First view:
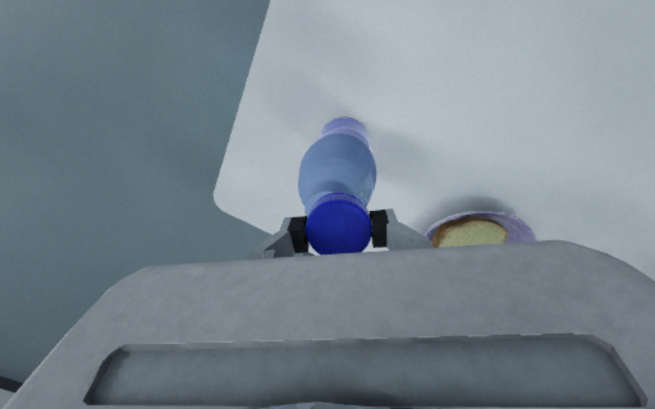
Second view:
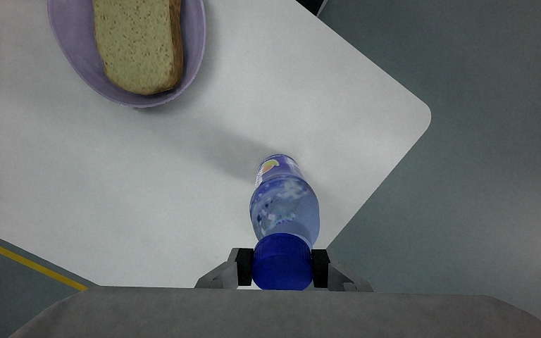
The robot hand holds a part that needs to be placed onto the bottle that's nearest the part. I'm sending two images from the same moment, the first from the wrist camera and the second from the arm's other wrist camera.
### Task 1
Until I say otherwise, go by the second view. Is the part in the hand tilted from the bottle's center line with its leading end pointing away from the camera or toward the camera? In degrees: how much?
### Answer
10.1° toward
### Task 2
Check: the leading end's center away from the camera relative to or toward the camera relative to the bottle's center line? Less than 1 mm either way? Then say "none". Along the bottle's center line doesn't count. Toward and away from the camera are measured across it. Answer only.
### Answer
Toward
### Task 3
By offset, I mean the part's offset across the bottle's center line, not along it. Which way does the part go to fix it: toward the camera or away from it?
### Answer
Away from the camera, 3 mm.
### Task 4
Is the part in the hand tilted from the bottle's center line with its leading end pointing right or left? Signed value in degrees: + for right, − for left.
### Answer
3.3
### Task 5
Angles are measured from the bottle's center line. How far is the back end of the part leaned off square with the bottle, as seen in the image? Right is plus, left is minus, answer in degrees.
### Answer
-3.3°
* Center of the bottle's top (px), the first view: (329, 214)
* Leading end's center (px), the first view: (339, 220)
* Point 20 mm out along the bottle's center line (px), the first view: (326, 231)
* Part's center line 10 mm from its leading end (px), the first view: (338, 226)
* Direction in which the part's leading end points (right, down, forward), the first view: [0.08, -0.30, 0.95]
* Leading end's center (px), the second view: (282, 254)
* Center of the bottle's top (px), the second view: (290, 253)
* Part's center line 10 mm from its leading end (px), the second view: (282, 266)
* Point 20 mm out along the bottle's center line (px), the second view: (293, 274)
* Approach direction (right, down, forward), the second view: [0.00, -0.27, 0.96]
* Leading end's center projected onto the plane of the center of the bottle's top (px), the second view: (281, 250)
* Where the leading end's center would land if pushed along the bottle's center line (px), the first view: (339, 217)
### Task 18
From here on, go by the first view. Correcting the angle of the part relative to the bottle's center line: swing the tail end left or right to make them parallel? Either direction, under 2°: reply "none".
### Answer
none
